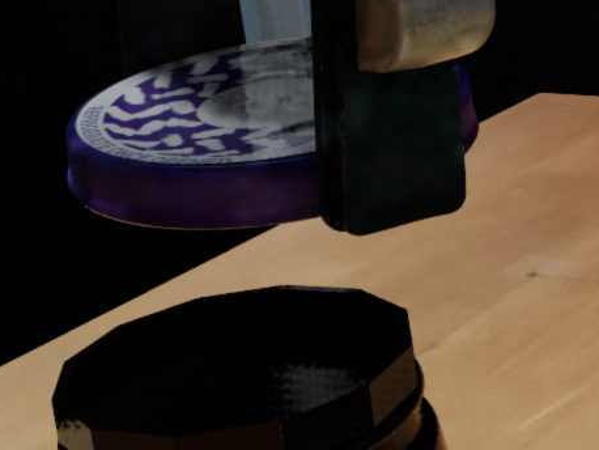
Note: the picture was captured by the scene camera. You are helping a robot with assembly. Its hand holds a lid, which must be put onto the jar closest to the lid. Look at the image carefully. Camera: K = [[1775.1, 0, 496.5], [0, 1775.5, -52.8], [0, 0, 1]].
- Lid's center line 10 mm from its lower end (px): (268, 91)
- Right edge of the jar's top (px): (413, 320)
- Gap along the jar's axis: 33.8 mm
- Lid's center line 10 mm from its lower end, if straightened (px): (267, 90)
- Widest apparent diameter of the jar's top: 365 px
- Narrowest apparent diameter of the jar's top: 135 px
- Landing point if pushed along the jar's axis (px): (303, 341)
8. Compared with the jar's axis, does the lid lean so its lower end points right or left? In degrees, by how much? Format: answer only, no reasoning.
0.7° left
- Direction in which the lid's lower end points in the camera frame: [0.09, 0.97, 0.23]
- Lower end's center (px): (276, 149)
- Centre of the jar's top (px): (235, 352)
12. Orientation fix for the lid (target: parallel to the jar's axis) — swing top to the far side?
Yes
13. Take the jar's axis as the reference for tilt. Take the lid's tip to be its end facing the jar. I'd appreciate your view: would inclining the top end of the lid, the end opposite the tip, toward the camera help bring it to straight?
No
